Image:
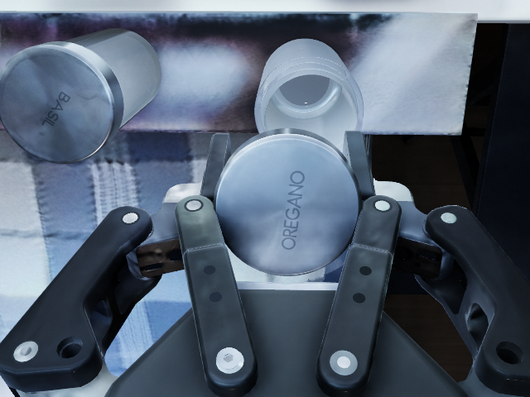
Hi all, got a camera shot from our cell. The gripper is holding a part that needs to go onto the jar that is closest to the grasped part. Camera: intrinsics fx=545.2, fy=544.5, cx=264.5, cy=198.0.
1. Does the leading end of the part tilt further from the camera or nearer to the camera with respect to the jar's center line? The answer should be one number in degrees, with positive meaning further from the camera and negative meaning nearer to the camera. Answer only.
6
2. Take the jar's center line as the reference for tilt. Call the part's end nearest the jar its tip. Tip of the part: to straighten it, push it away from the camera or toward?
Toward
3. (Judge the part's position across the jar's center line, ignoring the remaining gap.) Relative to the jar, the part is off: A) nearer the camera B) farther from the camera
B
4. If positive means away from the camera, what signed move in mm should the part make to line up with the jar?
-15.5 mm
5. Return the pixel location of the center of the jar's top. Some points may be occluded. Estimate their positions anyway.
(310, 121)
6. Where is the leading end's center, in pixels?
(287, 196)
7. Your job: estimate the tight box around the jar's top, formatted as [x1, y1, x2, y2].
[257, 67, 363, 170]
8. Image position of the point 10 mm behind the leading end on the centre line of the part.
(287, 205)
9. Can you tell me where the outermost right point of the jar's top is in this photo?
(363, 116)
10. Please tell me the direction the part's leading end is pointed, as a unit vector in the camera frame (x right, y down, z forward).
[0.03, -0.28, 0.96]
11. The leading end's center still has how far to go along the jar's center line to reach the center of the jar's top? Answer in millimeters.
Unclear from nearly end-on: probably 19 to 40 mm. A look from the side would settle it.
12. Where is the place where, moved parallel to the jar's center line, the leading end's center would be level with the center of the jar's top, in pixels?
(287, 163)
